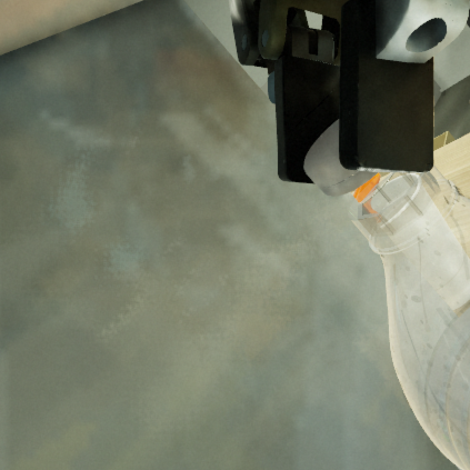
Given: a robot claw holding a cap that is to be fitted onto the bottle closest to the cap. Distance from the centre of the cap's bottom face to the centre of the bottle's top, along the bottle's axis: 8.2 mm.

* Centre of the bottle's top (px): [389, 190]
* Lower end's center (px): [361, 160]
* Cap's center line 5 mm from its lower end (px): [349, 146]
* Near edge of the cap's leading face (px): [375, 176]
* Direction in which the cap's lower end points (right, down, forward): [0.67, 0.70, 0.25]
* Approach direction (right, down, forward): [0.65, 0.75, 0.10]
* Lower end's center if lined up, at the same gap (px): [368, 165]
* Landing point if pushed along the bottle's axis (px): [381, 183]

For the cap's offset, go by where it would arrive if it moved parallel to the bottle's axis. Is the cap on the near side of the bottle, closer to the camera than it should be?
No

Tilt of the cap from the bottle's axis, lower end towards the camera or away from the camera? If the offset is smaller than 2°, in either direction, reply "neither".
Away
